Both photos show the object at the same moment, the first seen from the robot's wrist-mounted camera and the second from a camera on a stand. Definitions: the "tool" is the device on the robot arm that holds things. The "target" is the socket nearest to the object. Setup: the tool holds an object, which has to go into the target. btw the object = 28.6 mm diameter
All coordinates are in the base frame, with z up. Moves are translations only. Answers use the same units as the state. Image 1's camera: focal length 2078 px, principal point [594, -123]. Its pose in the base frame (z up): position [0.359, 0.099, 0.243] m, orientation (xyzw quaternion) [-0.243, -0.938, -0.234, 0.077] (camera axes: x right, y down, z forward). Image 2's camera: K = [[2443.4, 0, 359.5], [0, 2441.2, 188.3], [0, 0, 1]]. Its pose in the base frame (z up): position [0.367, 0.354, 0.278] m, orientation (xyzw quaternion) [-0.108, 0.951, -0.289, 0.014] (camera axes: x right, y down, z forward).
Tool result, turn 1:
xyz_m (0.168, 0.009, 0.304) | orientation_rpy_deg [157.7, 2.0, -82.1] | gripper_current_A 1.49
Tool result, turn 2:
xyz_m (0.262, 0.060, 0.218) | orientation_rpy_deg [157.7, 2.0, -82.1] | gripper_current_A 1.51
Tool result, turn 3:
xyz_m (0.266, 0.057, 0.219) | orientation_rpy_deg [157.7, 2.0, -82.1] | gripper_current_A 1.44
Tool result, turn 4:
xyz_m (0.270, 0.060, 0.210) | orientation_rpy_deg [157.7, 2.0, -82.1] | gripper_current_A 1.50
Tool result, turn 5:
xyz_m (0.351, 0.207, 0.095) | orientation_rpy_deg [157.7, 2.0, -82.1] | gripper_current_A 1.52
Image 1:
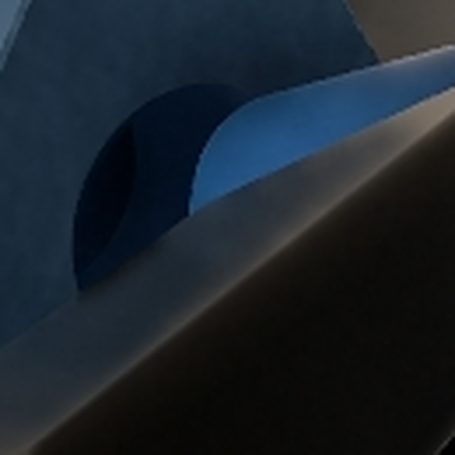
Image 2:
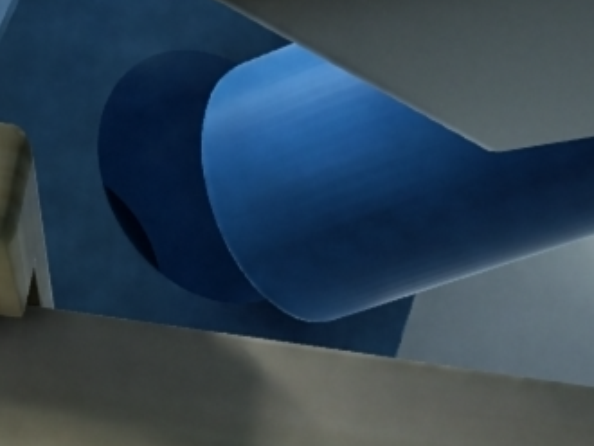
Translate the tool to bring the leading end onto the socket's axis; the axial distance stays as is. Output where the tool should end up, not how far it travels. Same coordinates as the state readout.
(0.354, 0.203, 0.097)
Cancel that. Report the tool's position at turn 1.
(0.168, 0.009, 0.304)
